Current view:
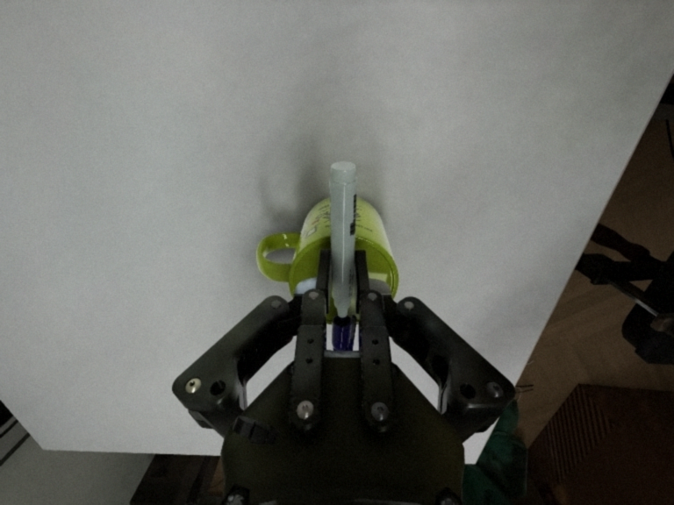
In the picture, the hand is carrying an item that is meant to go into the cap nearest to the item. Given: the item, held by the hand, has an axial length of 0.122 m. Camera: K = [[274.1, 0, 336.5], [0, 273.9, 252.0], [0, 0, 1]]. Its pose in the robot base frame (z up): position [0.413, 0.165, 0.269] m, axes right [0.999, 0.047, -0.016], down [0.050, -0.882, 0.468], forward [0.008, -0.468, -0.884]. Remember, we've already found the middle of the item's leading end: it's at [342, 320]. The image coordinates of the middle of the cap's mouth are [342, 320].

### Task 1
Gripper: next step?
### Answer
Swing the item's rear end 3 degrees right and 10 degrees away from the camera, pivoting on its leading end. Then guide it straight in.
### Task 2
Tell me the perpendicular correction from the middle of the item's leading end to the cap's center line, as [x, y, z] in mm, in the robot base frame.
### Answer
[-0.2, 0.0, -1.5]
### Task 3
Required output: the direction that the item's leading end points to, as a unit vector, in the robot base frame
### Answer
[0.05, -0.98, -0.17]
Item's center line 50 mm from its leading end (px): [342, 272]
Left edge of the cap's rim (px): [333, 319]
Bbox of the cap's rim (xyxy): [333, 314, 350, 326]
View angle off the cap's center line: 49 degrees
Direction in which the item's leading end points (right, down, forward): [0.01, 0.79, 0.61]
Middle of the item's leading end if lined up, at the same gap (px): [342, 318]
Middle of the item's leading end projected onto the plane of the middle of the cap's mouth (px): [342, 321]
